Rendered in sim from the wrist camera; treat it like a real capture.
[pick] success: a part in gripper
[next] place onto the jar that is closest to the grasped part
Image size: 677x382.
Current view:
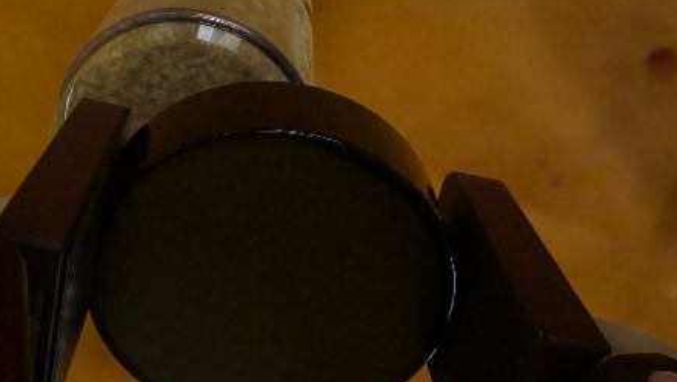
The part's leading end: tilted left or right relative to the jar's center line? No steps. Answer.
Left

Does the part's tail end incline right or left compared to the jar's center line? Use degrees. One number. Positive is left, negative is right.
-2.7

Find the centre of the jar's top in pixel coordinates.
[173, 169]

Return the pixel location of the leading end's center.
[266, 231]

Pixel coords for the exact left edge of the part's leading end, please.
[101, 203]

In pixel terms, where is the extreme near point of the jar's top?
[192, 48]

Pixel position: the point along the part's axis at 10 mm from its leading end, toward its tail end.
[266, 281]

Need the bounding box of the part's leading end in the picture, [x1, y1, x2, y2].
[101, 79, 437, 358]

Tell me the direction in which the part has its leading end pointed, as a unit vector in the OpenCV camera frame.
[0.06, -0.40, 0.91]

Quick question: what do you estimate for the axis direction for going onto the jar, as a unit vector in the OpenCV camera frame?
[0.11, -0.39, 0.91]

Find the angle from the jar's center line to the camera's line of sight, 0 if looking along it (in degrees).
32.6

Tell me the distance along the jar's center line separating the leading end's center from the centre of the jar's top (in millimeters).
14.0

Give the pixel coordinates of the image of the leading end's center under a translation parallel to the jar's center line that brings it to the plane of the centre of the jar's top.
[270, 175]
